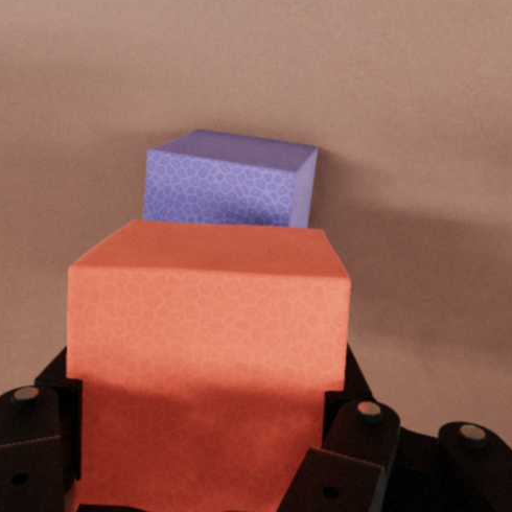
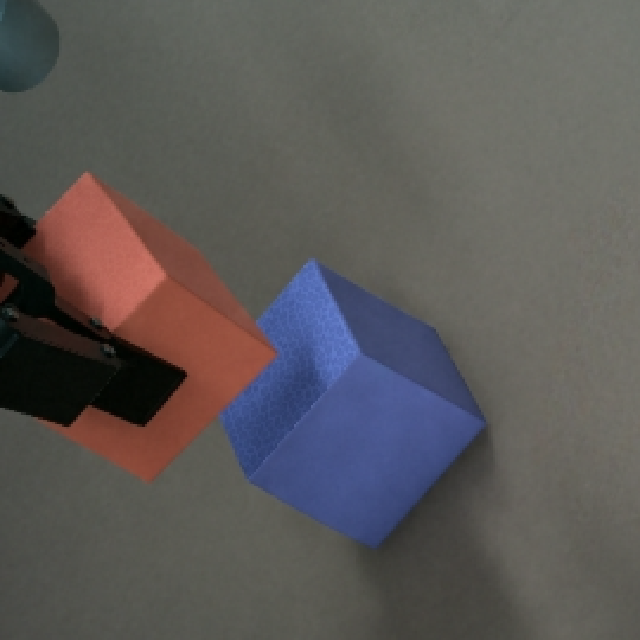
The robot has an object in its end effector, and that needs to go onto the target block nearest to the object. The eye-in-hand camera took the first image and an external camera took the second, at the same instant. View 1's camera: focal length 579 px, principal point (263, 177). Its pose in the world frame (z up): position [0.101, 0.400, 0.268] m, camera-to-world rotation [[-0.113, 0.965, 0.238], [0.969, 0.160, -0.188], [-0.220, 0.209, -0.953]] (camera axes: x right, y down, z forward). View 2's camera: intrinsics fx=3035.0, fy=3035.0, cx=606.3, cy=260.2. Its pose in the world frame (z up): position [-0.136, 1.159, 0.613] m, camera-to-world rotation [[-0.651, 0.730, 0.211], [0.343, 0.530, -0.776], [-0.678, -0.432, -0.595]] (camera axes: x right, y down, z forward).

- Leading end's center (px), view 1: (223, 317)
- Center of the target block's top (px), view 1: (211, 234)
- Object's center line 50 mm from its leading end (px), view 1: (206, 388)
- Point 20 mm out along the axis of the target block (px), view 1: (194, 251)
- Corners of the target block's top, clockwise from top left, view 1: (145, 148), (296, 172), (277, 320), (136, 290)
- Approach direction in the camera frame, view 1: [0.22, -0.21, 0.95]
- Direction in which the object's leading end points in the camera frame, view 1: [0.01, -0.09, 1.00]
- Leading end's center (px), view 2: (174, 366)
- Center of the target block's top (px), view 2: (278, 366)
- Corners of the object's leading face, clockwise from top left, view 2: (199, 248), (280, 354), (148, 488), (73, 378)
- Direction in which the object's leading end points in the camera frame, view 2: [0.49, 0.43, 0.76]
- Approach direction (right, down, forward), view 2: [0.68, 0.43, 0.60]
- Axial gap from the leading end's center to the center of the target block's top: 4.4 cm
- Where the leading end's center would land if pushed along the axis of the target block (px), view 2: (273, 420)
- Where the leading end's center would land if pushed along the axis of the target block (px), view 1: (255, 268)

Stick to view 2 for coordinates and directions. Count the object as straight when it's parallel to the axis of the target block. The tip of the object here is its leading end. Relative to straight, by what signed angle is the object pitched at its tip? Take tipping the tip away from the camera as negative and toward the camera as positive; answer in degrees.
-14°

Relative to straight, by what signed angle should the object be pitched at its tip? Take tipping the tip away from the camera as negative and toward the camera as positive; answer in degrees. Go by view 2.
+14°

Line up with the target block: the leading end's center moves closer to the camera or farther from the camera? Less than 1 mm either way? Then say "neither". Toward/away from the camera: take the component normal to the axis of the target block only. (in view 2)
Farther

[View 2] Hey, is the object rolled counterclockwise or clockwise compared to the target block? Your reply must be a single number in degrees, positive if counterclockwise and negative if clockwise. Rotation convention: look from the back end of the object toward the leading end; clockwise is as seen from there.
+5

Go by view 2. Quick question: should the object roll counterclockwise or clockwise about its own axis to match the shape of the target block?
Clockwise

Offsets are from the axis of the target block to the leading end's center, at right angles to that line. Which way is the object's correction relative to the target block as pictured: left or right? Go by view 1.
Left

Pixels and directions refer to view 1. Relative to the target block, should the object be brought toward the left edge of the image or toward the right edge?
It should be brought toward the left edge.

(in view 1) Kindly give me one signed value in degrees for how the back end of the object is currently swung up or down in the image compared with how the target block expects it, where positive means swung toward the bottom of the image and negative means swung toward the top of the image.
-7°

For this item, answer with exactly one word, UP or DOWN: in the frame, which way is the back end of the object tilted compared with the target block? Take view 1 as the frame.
UP
